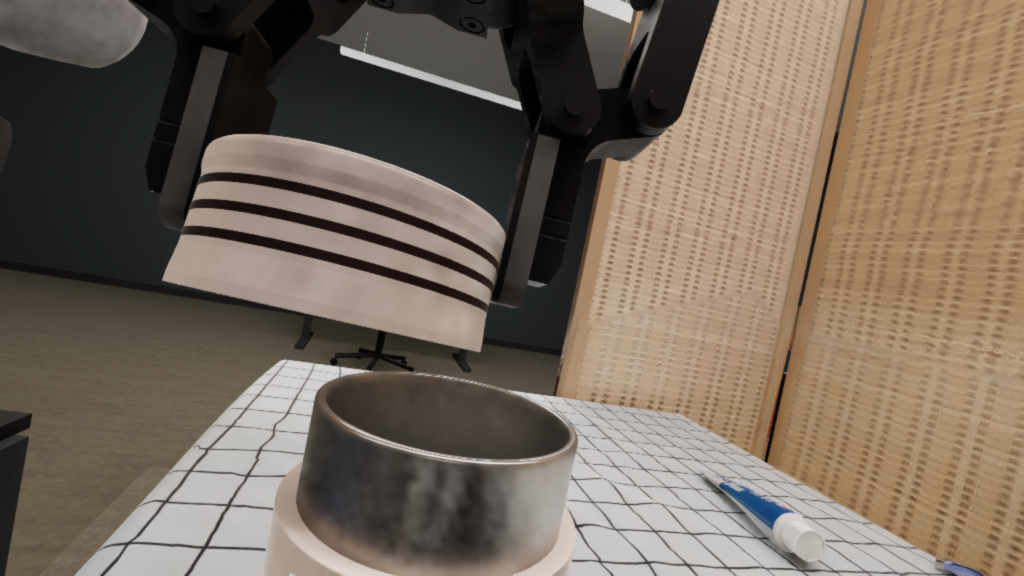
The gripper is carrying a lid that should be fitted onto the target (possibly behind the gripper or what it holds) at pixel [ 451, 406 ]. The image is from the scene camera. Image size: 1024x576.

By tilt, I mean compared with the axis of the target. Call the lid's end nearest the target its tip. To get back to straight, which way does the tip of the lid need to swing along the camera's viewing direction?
Away from the camera
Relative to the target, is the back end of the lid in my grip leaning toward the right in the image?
Yes
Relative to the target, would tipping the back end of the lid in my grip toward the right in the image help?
No
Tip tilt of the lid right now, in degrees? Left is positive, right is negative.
+3°
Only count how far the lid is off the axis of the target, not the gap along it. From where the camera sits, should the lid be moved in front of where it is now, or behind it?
in front
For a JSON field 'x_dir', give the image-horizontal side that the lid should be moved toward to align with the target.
right
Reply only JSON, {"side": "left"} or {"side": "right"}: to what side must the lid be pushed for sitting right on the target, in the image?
{"side": "right"}
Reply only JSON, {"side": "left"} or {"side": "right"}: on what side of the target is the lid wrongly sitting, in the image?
{"side": "left"}
